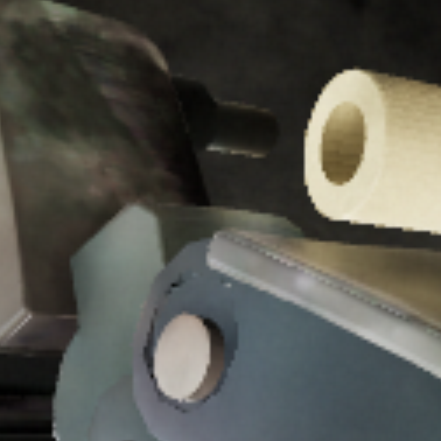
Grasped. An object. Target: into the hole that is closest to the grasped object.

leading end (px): (261, 132)
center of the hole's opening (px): (342, 143)
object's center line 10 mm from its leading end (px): (203, 122)
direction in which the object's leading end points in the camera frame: [0.76, 0.15, 0.63]
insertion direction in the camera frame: [0.91, 0.17, 0.38]
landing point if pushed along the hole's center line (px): (343, 146)
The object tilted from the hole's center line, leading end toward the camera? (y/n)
no
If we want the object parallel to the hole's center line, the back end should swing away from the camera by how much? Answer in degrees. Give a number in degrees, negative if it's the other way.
17
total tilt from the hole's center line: 17°
